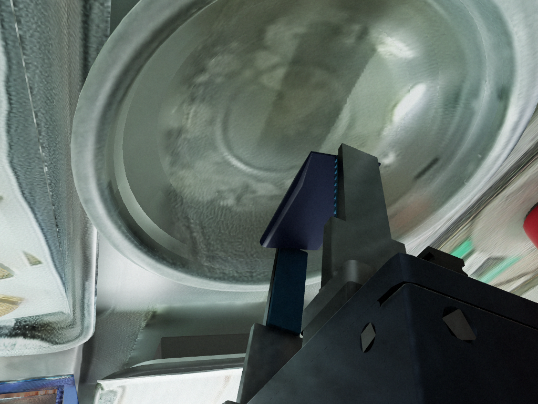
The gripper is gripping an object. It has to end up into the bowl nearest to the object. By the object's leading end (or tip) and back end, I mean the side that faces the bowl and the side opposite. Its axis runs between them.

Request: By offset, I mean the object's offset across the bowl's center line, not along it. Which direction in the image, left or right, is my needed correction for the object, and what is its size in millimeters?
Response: Right, 9.2 mm
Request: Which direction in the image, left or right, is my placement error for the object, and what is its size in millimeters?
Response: Left, 9.2 mm
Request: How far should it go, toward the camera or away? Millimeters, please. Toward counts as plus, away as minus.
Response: +15.1 mm
